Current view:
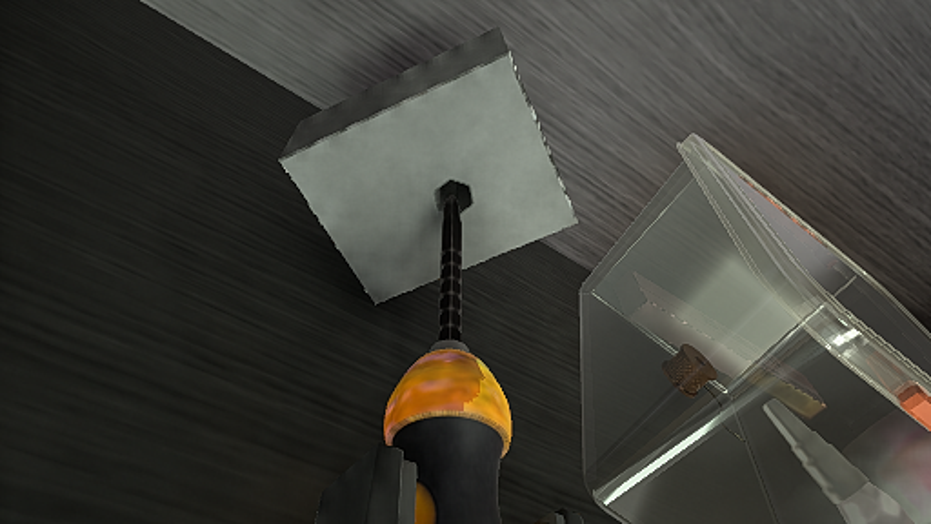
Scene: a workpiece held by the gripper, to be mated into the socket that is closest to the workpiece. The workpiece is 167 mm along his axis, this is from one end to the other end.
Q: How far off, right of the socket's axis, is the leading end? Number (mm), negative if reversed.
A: -0.4
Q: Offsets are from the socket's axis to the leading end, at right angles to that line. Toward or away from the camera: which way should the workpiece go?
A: Away from the camera
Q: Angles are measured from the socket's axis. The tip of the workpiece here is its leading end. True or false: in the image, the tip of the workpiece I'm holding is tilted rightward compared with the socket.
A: True
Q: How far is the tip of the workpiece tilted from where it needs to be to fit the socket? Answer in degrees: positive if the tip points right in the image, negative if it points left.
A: +2°
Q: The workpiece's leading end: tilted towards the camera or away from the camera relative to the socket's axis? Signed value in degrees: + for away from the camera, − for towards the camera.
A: -13
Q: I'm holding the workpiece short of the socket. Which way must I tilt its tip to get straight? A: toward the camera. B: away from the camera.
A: B
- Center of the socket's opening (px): (453, 197)
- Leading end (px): (452, 195)
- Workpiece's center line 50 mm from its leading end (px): (449, 329)
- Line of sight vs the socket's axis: 26°
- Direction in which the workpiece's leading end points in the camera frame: [0.00, -0.70, 0.71]
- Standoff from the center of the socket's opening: 2.1 mm
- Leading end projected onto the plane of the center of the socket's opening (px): (452, 192)
